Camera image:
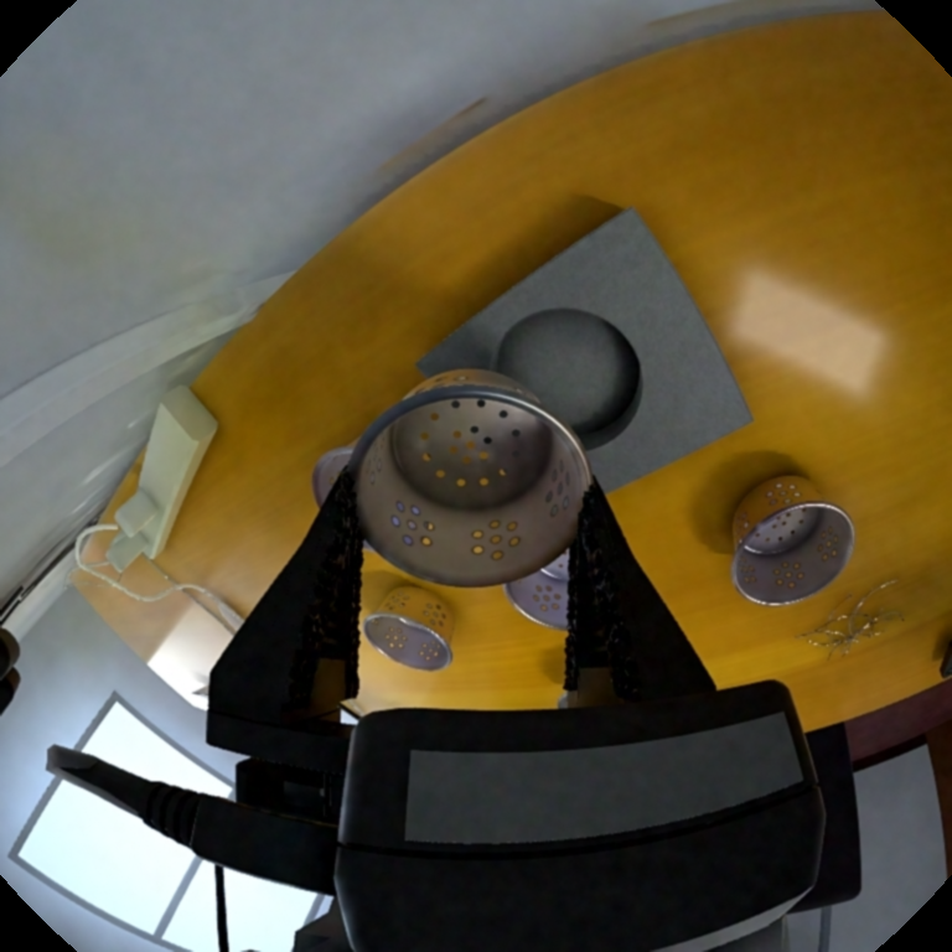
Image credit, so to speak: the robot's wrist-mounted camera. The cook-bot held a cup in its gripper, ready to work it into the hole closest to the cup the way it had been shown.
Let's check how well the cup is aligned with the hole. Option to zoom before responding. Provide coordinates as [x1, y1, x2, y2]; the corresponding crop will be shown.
[280, 170, 800, 690]
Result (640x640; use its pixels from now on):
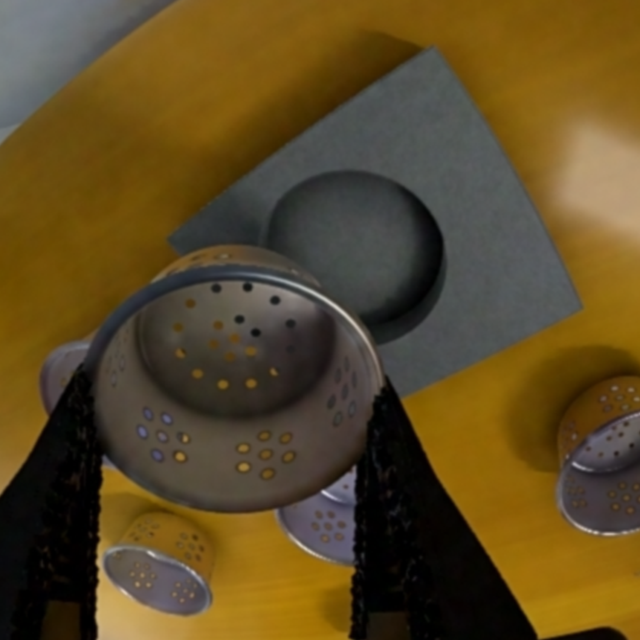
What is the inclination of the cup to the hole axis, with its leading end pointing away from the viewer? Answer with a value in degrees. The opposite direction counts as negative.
5
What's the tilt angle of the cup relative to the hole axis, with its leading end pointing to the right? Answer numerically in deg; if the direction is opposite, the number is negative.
-14
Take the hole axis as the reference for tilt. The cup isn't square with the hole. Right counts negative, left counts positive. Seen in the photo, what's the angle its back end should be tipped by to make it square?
14°
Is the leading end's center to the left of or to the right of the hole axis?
Left
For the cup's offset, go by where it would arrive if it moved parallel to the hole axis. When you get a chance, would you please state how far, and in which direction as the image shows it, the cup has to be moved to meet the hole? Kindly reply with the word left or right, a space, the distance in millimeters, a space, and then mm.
right 24.3 mm
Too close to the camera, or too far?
Too far.
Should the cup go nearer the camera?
Yes
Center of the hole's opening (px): (350, 264)
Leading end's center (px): (234, 337)
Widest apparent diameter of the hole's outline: 191 px
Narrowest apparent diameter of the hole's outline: 175 px
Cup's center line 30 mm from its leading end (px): (233, 397)
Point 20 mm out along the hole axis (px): (345, 288)
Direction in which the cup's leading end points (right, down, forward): [0.00, -0.56, 0.83]
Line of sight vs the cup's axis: 30°
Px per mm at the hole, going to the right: 3.0
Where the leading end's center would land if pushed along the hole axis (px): (261, 291)
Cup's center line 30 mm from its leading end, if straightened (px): (201, 395)
